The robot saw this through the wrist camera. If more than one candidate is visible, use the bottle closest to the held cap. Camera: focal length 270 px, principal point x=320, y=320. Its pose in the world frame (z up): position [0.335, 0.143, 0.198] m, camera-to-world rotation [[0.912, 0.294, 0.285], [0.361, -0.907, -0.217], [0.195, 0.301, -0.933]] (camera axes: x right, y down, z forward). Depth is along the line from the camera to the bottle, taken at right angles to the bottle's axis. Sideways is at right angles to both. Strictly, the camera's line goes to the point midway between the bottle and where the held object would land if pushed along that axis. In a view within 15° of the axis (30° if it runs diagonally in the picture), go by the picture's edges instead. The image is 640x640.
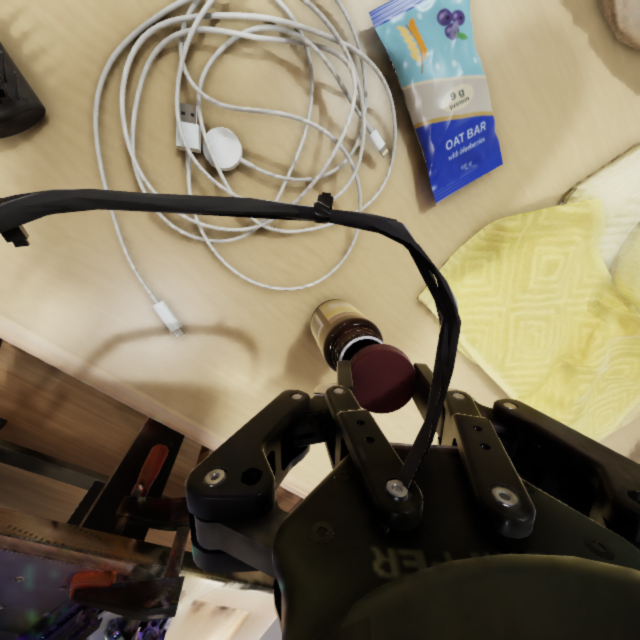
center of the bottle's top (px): x=364, y=360
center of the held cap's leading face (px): x=379, y=375
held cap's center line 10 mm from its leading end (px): x=381, y=382
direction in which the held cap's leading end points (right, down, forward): [0.05, -0.23, 0.97]
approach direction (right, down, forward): [-0.20, -0.30, 0.93]
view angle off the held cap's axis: 26.3°
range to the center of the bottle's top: 18.7 cm
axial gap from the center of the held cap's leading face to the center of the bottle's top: 17.4 mm
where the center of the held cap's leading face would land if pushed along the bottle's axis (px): x=368, y=362

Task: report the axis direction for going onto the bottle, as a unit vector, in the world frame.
[0.00, 0.00, -1.00]

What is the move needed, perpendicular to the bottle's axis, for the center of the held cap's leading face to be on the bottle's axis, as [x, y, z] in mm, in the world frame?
[-3.8, 0.4, 0.0]

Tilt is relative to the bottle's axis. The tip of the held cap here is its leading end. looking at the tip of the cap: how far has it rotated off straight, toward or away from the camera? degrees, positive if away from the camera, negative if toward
+12.4°

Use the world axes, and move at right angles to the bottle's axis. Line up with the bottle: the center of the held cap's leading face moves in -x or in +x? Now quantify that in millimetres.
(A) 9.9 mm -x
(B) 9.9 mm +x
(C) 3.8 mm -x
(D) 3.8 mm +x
C

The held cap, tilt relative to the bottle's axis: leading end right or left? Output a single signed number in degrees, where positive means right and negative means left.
8.4

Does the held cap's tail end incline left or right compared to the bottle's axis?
left

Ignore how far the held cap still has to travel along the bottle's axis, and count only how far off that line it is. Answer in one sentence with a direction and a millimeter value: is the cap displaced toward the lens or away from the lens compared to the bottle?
It is displaced 3.5 mm away from the lens.
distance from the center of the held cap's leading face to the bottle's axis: 3.8 mm
